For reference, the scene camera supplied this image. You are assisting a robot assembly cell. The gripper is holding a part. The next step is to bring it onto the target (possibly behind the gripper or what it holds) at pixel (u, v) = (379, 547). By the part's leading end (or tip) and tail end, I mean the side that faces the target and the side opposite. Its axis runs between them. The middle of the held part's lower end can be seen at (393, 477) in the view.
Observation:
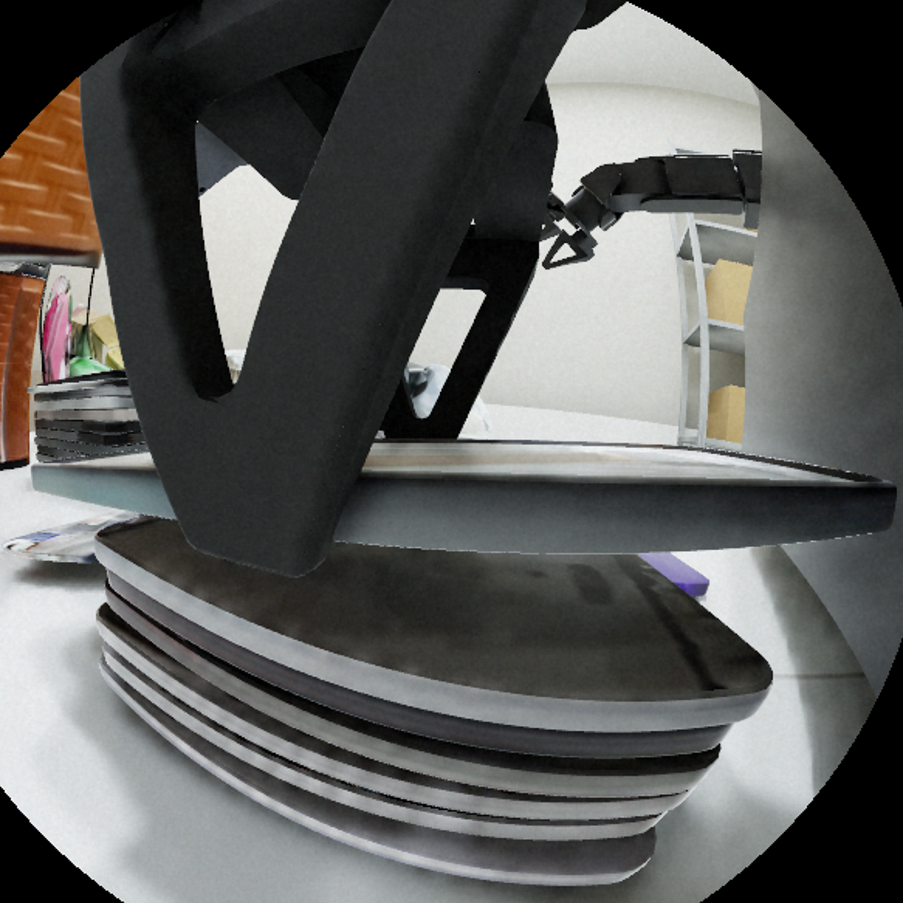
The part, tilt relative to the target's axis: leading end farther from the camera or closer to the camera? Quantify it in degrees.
Closer, 1.2°
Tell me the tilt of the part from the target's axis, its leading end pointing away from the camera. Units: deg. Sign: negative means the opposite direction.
-1.2
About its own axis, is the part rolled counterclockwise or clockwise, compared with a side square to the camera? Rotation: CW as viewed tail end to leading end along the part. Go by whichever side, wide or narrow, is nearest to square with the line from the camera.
Clockwise
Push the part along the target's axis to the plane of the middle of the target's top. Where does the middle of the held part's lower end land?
(388, 555)
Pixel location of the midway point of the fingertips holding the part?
(377, 490)
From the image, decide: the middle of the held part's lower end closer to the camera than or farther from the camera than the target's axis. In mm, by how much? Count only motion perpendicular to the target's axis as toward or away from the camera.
Closer, 4 mm
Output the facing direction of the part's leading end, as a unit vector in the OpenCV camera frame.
[0.01, 0.99, 0.13]
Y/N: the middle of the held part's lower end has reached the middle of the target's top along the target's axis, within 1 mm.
No
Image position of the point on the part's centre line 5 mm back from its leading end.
(393, 451)
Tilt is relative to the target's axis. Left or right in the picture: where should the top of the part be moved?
Right
